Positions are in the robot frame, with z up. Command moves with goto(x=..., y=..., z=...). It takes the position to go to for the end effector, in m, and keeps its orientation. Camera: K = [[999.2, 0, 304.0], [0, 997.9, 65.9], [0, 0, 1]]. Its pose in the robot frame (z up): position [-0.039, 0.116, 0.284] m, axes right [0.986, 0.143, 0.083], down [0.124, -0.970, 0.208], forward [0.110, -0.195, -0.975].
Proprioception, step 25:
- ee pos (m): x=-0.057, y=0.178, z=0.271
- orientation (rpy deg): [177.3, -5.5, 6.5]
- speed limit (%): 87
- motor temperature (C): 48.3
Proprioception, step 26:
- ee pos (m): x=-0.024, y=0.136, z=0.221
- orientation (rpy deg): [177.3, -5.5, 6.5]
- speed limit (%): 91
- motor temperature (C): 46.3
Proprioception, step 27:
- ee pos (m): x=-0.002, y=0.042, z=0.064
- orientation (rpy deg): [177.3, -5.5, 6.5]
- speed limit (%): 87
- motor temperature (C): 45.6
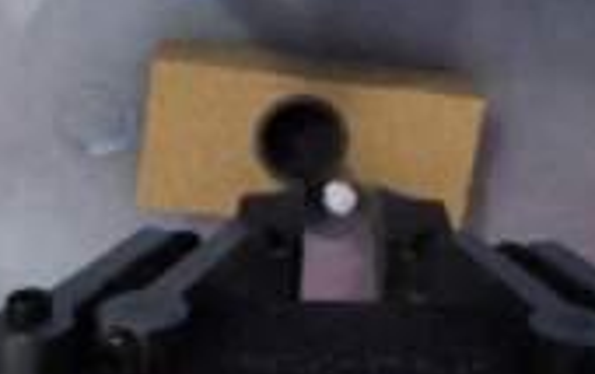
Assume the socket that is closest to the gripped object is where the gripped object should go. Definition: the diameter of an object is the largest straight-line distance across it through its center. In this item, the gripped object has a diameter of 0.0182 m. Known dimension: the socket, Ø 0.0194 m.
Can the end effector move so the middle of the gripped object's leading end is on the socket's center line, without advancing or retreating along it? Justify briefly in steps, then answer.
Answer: Now at x=-0.002, y=0.042, z=0.064
Move by x=-0.008, y=0.010, z=0.000
x: -0.002 - 0.008 = -0.010
y: 0.042 + 0.010 = 0.052
z: 0.064 + 0.000 = 0.064
Answer: goto(x=-0.010, y=0.052, z=0.064)
